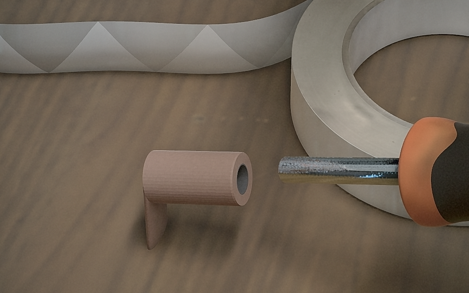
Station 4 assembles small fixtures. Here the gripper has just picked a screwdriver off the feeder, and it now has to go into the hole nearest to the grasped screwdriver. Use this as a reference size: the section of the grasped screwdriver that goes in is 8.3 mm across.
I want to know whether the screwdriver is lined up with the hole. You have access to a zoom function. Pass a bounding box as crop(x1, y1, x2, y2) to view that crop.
crop(170, 60, 370, 260)
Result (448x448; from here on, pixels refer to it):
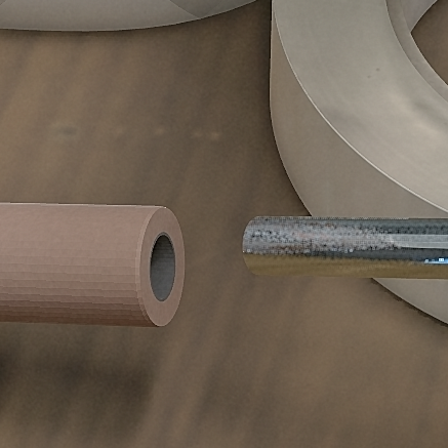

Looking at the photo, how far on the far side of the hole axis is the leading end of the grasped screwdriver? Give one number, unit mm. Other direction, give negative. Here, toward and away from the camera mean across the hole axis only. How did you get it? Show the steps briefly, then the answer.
Leading end at [257, 245], hole at [162, 266]
Gap along the axis ≈ 12.2 mm
Pushed straight in, it lands at [178, 243]
Its miss has a component of 14.9 px further from the camera
Scale that way ≈ 2.65 px/mm
Offset = 14.9 / 2.65 = 5.6 mm
So: 5.6

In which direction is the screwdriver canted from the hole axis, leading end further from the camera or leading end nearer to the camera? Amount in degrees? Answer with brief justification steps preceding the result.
If it were straight, the screwdriver would be seen about 69° from end-on
It's seen about 56° from end-on
Its tail end leans 69 - 56 = 13° nearer to the camera, so its leading end points further from the camera
So: 13 degrees further
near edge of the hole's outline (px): [150, 266]
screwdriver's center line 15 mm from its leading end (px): [347, 246]
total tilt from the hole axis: 13 degrees
